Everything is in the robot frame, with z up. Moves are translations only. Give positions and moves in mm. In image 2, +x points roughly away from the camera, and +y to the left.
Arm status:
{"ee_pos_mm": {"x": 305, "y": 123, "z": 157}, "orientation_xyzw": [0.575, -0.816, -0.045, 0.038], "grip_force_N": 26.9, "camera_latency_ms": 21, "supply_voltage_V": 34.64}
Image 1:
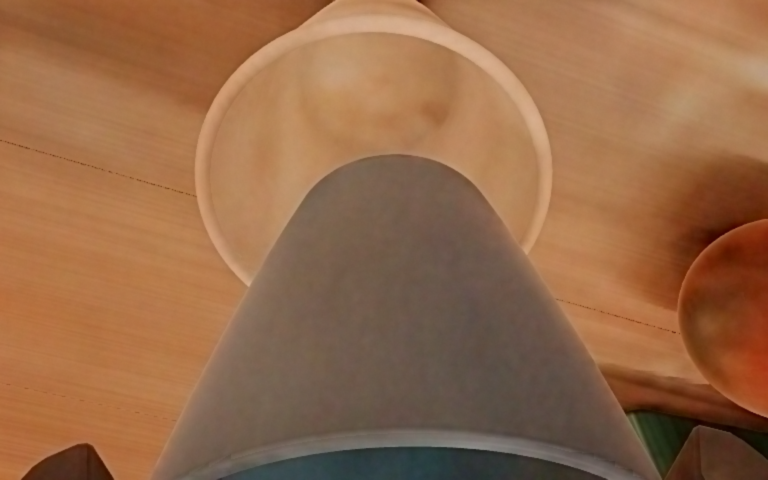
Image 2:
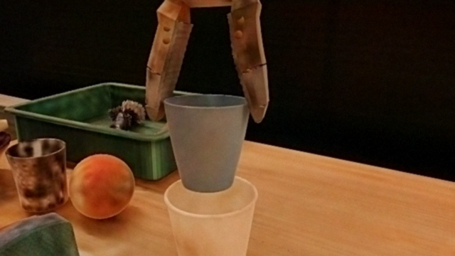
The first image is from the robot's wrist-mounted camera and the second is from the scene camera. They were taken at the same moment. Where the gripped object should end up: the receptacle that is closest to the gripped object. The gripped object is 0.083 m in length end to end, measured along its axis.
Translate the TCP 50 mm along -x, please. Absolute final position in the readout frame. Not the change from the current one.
{"x": 255, "y": 123, "z": 157}
